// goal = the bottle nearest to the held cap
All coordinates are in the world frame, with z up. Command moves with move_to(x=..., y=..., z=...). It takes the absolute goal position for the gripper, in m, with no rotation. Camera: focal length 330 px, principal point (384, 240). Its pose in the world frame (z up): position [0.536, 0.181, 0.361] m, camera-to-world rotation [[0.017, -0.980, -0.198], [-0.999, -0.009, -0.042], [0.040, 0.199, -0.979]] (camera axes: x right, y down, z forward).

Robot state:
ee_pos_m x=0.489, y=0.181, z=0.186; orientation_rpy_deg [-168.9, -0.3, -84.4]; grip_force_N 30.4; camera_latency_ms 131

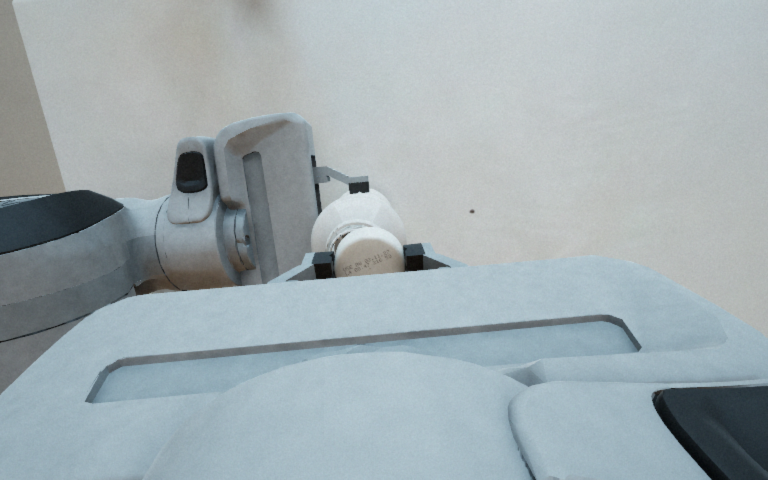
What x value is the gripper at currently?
0.489 m
